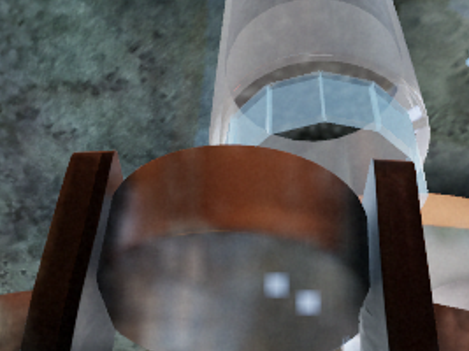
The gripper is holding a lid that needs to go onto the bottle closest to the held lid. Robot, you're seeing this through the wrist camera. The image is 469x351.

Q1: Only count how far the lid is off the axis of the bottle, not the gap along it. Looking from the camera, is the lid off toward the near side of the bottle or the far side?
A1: Near side

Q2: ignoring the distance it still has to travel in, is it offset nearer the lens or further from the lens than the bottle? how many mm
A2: nearer the lens, 1.6 mm

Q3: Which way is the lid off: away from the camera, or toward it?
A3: toward

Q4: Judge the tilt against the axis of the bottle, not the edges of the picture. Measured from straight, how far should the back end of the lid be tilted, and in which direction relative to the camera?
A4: 6.2°, toward the camera

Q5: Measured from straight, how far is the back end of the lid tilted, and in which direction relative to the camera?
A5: 6.2°, away from the camera

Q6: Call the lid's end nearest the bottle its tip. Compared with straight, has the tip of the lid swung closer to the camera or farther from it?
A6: closer

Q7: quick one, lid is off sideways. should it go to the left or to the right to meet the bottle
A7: to the right
